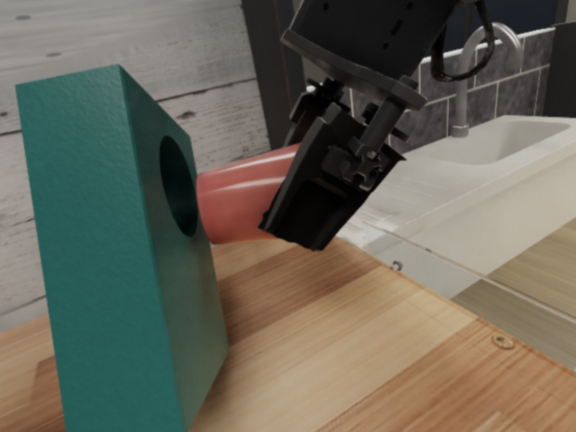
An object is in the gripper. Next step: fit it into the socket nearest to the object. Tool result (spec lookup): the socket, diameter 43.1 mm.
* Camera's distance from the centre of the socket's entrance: 14.5 cm
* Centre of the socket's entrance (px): [180, 186]
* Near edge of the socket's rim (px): [163, 187]

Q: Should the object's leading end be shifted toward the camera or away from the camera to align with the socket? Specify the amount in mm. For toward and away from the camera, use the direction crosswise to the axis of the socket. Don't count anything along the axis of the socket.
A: Toward, 6.4 mm

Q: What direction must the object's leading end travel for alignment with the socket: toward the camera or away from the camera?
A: Toward
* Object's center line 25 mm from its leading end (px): [262, 198]
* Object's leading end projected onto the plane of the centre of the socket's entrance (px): [191, 212]

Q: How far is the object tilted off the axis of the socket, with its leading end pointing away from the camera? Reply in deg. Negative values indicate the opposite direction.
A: 0
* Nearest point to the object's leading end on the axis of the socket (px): [198, 183]
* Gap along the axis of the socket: 7.4 mm
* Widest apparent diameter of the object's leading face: 74 px
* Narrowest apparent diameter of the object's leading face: 17 px
